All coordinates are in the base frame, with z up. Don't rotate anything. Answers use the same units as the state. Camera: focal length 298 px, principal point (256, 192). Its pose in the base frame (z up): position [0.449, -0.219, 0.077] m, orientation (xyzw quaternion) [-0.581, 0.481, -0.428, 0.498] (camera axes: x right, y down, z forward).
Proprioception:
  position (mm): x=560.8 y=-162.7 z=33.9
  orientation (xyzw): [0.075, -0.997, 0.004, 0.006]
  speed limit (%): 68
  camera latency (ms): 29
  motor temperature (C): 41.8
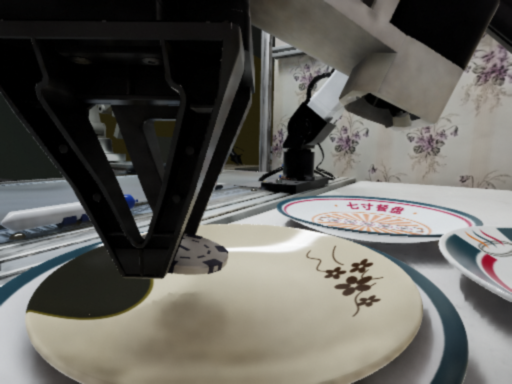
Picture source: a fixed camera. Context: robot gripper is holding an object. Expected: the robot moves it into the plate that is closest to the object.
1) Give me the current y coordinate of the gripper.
-162.7 mm

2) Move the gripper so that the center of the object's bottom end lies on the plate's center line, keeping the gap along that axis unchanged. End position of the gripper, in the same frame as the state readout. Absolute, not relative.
x=578.1 y=-180.8 z=33.9
